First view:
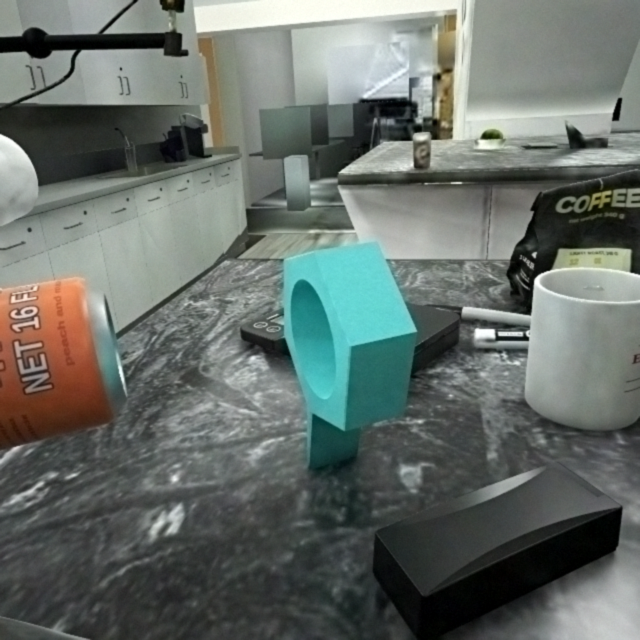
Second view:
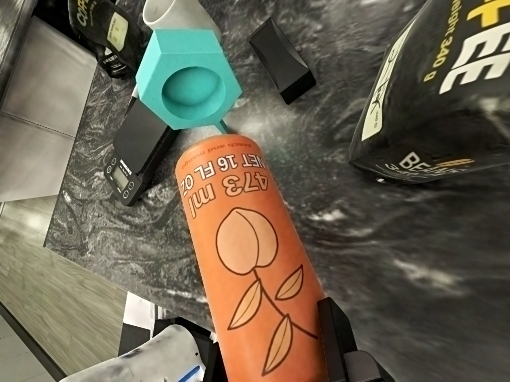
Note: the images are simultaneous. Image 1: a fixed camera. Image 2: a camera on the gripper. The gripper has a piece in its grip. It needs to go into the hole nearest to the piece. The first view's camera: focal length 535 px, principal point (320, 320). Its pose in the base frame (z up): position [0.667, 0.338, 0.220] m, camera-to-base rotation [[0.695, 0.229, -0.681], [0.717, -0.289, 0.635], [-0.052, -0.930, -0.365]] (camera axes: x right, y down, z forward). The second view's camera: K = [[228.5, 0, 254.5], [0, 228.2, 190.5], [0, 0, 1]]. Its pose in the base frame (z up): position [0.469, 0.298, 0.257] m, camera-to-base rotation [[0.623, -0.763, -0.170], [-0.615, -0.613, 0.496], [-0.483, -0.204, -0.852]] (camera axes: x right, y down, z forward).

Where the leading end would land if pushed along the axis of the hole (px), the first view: (318, 307)
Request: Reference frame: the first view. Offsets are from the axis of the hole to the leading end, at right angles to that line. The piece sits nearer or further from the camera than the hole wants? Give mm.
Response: Nearer, 21.6 mm.
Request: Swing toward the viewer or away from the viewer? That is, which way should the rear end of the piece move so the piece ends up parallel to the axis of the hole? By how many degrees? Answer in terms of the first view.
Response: Toward, 1°
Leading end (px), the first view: (116, 345)
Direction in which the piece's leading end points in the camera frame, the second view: [-0.34, -0.86, 0.37]
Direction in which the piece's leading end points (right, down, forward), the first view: [0.93, -0.20, 0.32]
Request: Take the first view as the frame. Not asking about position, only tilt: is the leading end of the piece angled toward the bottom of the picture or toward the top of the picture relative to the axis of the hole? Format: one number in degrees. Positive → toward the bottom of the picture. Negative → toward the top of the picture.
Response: -1
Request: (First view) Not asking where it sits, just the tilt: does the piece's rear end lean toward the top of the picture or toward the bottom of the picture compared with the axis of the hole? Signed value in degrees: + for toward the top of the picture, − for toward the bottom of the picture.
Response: -1
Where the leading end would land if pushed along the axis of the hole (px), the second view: (188, 73)
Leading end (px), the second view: (216, 155)
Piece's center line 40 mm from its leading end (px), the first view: (18, 366)
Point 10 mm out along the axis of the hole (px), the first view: (294, 343)
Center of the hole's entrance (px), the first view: (311, 339)
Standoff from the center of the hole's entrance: 98.8 mm
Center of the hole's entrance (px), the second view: (195, 96)
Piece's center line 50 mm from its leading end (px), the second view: (236, 213)
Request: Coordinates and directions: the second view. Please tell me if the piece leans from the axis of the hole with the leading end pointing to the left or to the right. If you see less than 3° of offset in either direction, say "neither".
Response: neither
